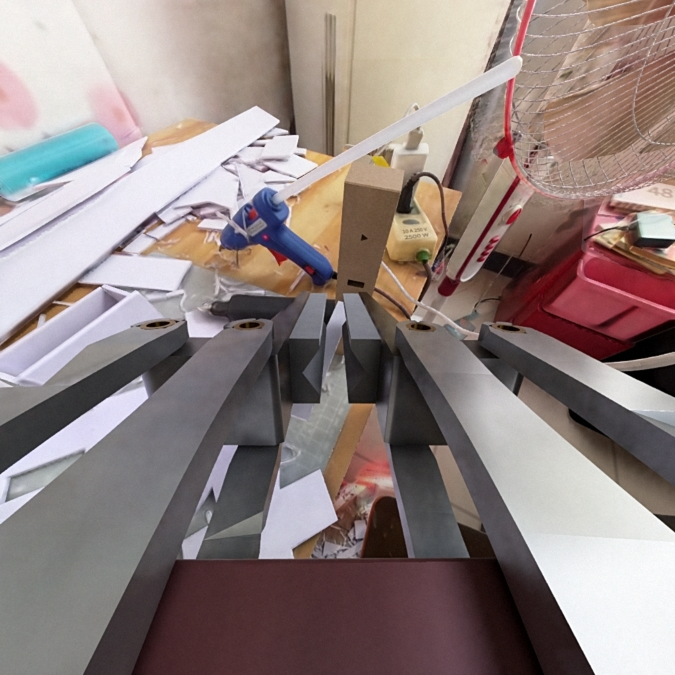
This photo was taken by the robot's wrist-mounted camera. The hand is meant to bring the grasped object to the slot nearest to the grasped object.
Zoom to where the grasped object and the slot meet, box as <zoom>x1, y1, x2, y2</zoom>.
<zoom>280, 240, 410, 370</zoom>
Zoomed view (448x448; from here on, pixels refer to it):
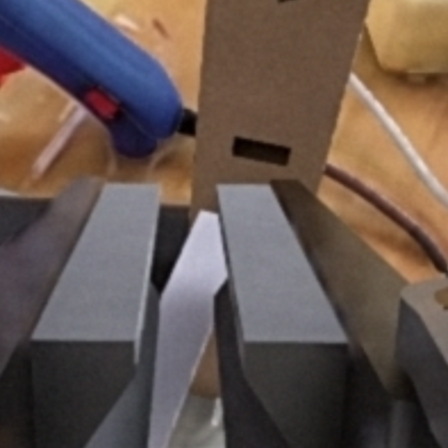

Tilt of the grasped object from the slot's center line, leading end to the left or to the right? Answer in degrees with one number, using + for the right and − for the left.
6

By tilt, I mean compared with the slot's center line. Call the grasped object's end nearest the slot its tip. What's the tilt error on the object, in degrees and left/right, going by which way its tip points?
6° right

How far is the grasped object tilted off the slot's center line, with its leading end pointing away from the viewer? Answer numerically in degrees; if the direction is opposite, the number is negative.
4

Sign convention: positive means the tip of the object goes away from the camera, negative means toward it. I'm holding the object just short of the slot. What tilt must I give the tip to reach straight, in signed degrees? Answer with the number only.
-4

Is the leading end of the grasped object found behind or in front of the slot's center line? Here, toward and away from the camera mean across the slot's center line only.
in front

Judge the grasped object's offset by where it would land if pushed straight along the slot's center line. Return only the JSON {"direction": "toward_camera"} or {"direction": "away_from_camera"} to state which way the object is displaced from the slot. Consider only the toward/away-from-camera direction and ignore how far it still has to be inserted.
{"direction": "toward_camera"}
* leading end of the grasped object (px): (225, 222)
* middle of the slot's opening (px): (260, 151)
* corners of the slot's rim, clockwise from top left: (232, 135), (291, 147), (287, 166), (229, 155)
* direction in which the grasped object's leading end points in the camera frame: [0.31, -0.77, 0.57]
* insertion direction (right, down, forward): [0.22, -0.83, 0.51]
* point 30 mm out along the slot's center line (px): (226, 286)
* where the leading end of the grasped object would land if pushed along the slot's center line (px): (249, 131)
